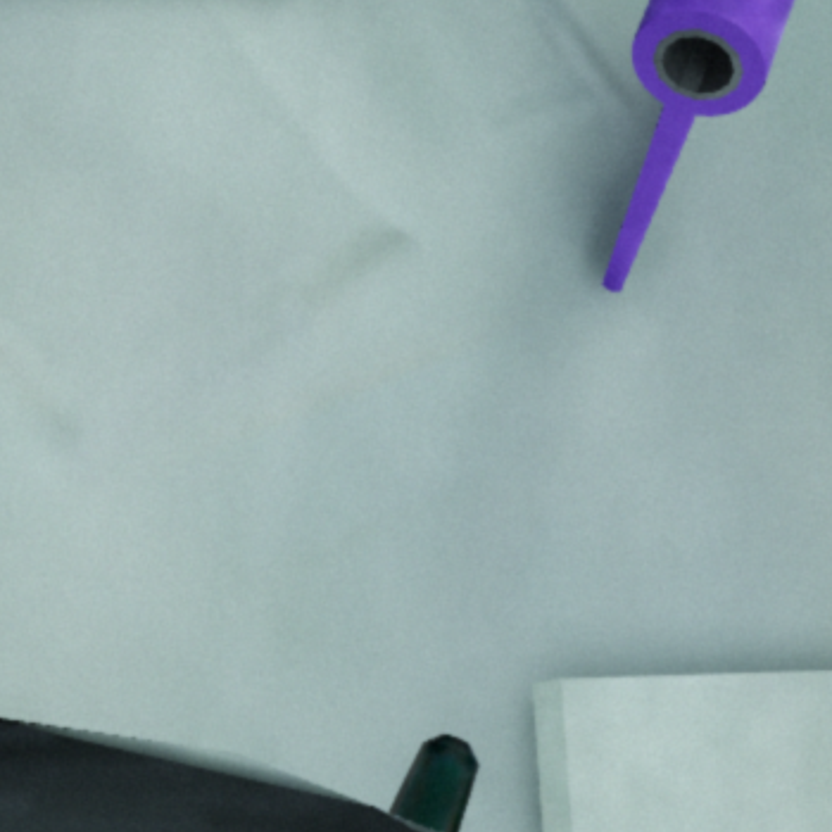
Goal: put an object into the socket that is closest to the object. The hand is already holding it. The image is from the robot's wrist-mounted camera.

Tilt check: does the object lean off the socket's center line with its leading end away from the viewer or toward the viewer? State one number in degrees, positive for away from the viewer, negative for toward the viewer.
+0.8

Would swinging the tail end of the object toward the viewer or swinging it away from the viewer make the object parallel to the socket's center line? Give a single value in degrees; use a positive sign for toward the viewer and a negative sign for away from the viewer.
-0.8

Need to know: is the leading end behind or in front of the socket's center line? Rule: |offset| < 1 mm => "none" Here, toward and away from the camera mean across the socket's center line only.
behind

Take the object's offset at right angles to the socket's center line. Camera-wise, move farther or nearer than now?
Nearer

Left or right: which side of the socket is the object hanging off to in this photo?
right

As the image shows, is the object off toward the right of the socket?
Yes
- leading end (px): (456, 740)
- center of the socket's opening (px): (697, 65)
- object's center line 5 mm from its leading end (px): (442, 775)
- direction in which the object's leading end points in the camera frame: [0.36, -0.88, 0.30]
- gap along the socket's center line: 110.4 mm
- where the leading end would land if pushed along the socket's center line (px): (697, 96)
